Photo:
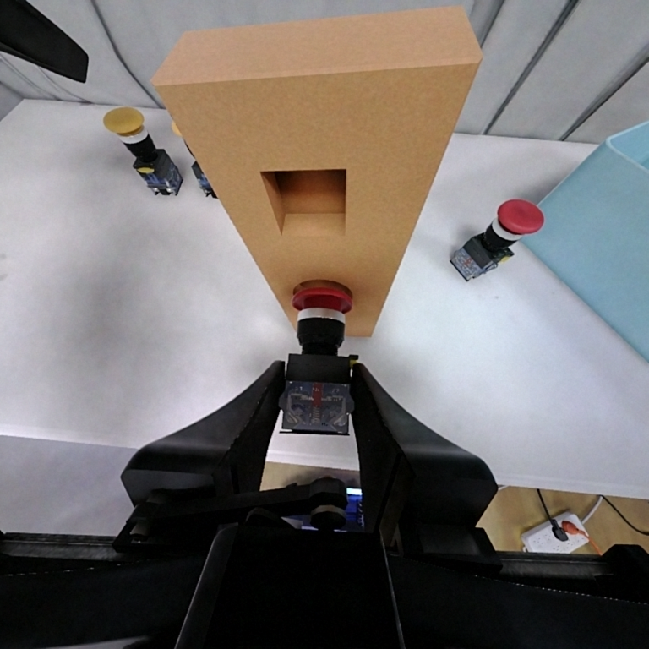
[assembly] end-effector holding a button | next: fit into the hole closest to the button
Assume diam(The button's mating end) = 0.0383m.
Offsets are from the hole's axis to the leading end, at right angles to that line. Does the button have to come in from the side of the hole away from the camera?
No
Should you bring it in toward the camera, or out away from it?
Out away from it
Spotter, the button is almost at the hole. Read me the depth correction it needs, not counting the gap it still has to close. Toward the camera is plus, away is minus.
-5.2 mm
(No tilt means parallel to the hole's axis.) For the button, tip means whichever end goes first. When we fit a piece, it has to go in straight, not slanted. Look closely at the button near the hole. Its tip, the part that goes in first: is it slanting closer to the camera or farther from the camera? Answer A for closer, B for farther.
A
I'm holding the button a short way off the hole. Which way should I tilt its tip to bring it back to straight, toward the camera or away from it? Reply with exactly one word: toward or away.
away
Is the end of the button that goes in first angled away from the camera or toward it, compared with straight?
toward
